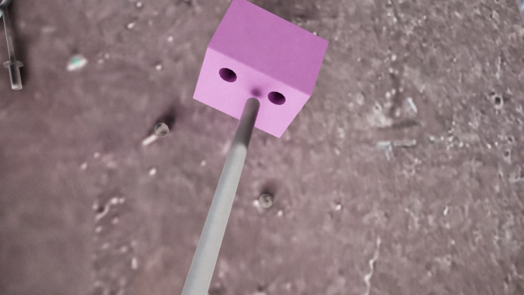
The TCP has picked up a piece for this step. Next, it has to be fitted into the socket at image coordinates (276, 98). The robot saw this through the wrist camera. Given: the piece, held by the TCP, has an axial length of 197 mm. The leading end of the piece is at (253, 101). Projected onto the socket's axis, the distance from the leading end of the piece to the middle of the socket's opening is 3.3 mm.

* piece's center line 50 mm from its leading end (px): (216, 223)
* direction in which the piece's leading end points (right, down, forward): [0.18, -0.72, 0.67]
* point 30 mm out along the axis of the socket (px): (248, 170)
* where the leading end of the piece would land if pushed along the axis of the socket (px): (256, 94)
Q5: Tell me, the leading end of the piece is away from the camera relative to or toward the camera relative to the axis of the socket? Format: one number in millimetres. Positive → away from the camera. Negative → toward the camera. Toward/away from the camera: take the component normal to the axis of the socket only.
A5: 2.2
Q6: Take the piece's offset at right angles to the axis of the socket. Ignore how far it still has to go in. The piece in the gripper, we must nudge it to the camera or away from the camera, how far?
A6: To the camera, 2.2 mm.
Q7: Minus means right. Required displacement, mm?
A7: -7.0 mm
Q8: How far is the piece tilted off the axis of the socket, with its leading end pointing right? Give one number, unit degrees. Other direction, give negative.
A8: -4
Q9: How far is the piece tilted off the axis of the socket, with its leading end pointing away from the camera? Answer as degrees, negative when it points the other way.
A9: 11
